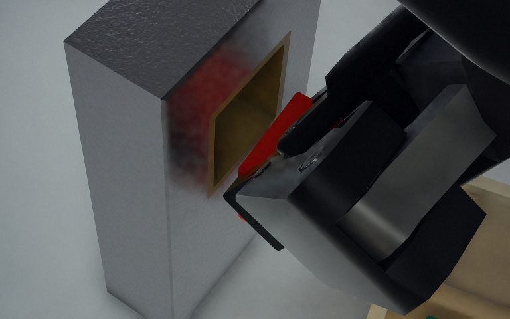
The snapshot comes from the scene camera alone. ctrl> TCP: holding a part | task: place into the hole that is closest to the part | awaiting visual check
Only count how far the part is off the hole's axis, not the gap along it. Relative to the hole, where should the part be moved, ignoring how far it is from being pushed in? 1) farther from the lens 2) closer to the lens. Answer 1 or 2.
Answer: 2
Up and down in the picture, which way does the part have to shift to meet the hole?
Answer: Up
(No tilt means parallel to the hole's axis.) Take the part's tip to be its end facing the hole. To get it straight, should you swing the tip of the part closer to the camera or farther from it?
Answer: farther
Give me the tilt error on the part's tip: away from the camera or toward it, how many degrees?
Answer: Toward the camera, 2°
